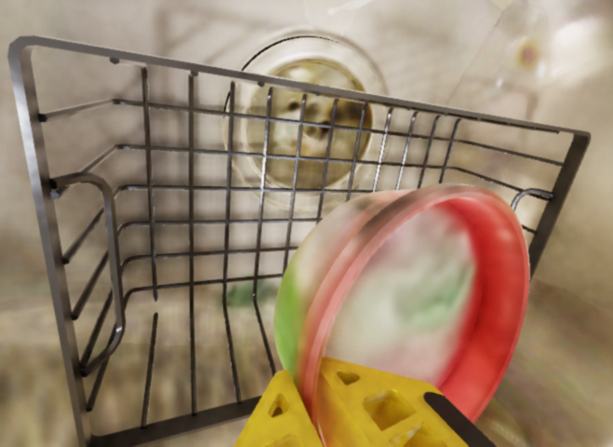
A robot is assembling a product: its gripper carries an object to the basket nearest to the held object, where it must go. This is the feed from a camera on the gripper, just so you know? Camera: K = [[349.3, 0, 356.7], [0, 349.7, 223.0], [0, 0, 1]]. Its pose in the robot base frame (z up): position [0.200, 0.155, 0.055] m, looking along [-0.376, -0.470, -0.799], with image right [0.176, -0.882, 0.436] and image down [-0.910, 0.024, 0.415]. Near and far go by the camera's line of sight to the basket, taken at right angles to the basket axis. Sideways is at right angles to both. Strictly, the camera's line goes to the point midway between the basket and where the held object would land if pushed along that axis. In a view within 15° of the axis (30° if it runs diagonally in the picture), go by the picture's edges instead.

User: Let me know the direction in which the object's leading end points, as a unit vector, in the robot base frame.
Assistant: [-0.20, 0.13, -0.97]
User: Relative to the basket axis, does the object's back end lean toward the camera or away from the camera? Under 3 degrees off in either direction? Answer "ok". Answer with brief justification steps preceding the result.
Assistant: If it were straight, the object would be seen about 48° from end-on
It's seen about 46° from end-on
Its back end leans 48 - 46 = 2° toward the camera, so its leading end points away from the camera
So: ok
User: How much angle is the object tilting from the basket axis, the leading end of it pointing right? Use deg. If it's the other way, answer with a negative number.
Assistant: -13
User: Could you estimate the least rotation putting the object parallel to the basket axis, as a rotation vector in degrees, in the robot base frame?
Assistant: [-7, -11, 0]
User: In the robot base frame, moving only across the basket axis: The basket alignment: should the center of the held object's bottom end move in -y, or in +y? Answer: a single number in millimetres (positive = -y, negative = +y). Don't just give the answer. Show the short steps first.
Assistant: Move right ≈ 10.5 mm, along [0.71, -0.71, 0.00]
Move away from the camera ≈ 5.8 mm, along [-0.71, -0.71, 0.00]
y: 10.5 × -0.71 + 5.8 × -0.71 = -11.6 mm
So: 11.6
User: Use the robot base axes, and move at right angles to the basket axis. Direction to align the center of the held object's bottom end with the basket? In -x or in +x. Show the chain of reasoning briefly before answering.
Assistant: Move right ≈ 10.5 mm, along [0.71, -0.71, 0.00]
Move away from the camera ≈ 5.8 mm, along [-0.71, -0.71, 0.00]
x: 10.5 × 0.71 + 5.8 × -0.71 = 3.3 mm
So: +x
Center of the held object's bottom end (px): [375, 296]
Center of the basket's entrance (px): [372, 261]
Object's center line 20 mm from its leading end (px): [405, 315]
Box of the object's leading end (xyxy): [273, 190, 448, 397]
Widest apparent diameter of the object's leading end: 222 px
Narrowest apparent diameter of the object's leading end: 156 px
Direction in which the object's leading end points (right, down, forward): [-0.57, -0.22, 0.79]
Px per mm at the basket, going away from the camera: 1.4
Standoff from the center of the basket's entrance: 25.6 mm
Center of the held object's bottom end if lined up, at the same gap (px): [397, 288]
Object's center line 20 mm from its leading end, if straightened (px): [398, 324]
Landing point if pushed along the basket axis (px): [352, 268]
